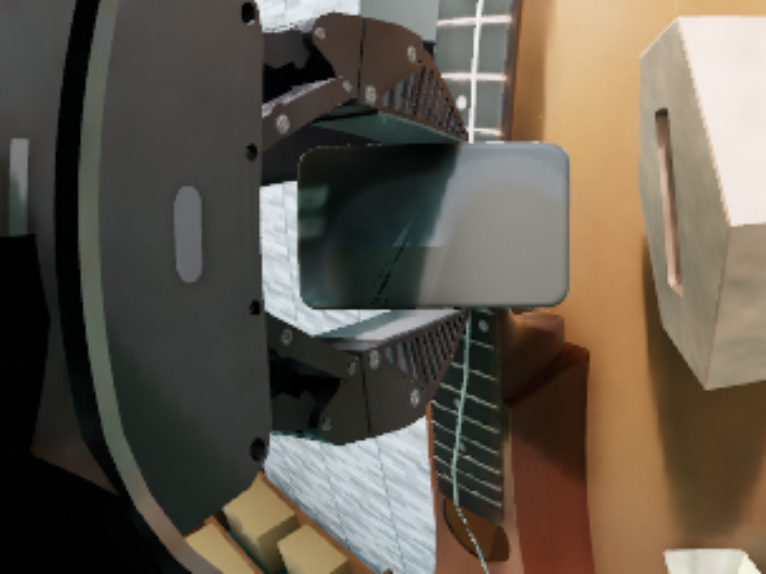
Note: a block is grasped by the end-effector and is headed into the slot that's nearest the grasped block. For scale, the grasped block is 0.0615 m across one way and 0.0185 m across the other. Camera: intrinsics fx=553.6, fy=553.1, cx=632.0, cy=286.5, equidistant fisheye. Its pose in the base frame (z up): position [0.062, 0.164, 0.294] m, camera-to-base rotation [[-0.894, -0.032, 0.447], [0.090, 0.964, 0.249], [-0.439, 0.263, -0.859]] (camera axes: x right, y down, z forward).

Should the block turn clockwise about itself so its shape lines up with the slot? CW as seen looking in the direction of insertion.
Yes

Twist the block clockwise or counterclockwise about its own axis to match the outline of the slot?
Clockwise

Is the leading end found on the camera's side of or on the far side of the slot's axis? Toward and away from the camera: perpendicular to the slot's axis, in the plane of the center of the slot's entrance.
Far side

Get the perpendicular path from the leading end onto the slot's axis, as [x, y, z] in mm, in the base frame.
[-10.4, -6.8, 14.9]

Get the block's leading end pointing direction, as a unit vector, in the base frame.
[-0.78, 0.13, -0.61]

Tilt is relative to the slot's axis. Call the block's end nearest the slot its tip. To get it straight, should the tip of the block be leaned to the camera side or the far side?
Lean it 4° to the camera side.

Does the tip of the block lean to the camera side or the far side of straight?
It leans to the far side, by 4°.

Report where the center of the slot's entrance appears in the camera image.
(668, 201)

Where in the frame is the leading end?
(568, 225)

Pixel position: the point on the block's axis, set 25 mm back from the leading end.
(502, 225)

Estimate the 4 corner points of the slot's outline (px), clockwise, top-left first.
(654, 111), (667, 105), (683, 299), (668, 284)

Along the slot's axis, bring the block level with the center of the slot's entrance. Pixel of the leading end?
(660, 214)

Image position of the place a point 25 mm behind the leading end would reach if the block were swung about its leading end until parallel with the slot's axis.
(503, 233)

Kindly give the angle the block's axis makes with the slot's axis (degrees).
8
